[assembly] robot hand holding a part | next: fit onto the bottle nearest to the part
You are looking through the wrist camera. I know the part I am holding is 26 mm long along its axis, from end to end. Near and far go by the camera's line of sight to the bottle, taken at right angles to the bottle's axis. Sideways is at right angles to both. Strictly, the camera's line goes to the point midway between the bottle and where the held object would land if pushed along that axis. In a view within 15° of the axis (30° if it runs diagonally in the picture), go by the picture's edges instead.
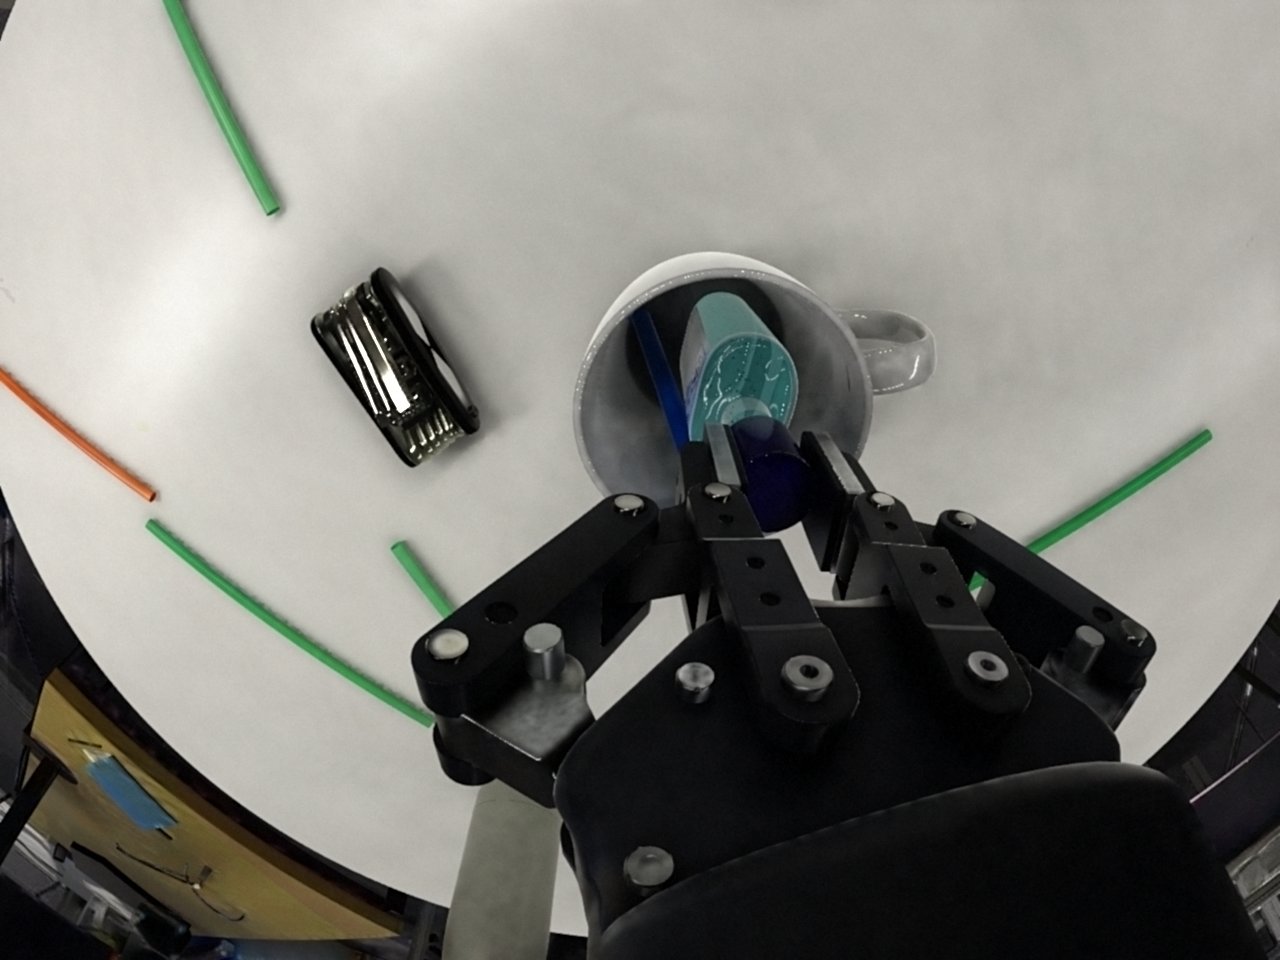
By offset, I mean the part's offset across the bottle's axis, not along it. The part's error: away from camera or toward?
Away from the camera.

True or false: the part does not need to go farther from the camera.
True

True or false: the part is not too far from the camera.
False
